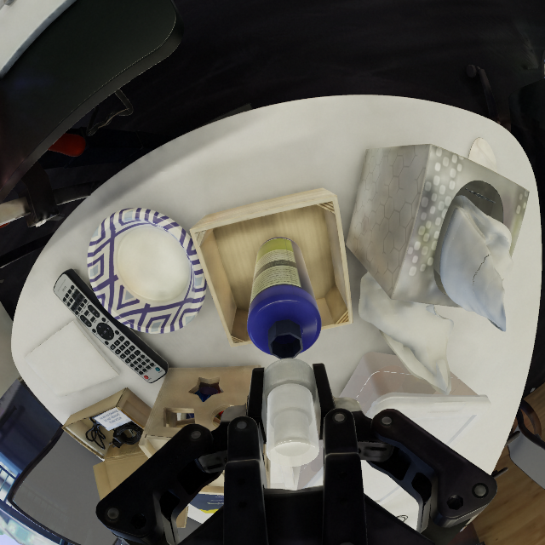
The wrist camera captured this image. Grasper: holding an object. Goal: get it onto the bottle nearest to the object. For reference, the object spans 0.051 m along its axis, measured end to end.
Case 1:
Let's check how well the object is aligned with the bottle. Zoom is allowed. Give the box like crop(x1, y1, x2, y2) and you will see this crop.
crop(190, 330, 380, 520)
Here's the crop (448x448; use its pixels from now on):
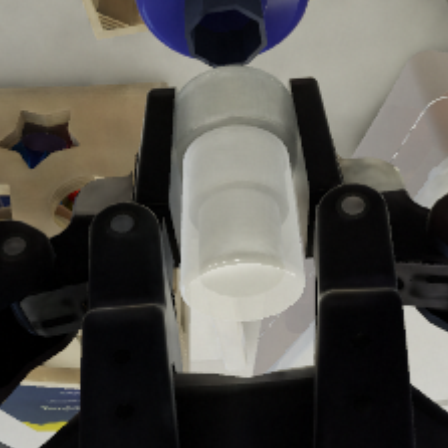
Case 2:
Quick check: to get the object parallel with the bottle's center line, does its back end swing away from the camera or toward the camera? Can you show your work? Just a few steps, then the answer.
Leading end at (233, 111)
50 mm back along its center line: (242, 288)
If it were straight, that would be at (246, 298)
The difference has a component of 9.5 px toward the camera
At about 2.56 px/mm, that's 9.5 / 2.56 = 3.7 mm
Its back end leans asin(3.7 / 50) = 4° that way, so its leading end points away from the camera
Final answer: Away
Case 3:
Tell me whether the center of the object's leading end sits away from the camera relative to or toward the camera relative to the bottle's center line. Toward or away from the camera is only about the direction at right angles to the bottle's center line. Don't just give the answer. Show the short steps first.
Leading end at (233, 111), bottle at (226, 38)
Gap along the axis ≈ 24.3 mm
Pushed straight on, it lands at (228, 46)
Its miss has a component of 8.8 px away from the camera
Scale that way ≈ 2.95 px/mm
Offset = 8.8 / 2.95 = 3.0 mm
Final answer: Away
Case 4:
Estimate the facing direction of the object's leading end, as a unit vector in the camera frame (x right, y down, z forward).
[0.01, -0.32, 0.95]
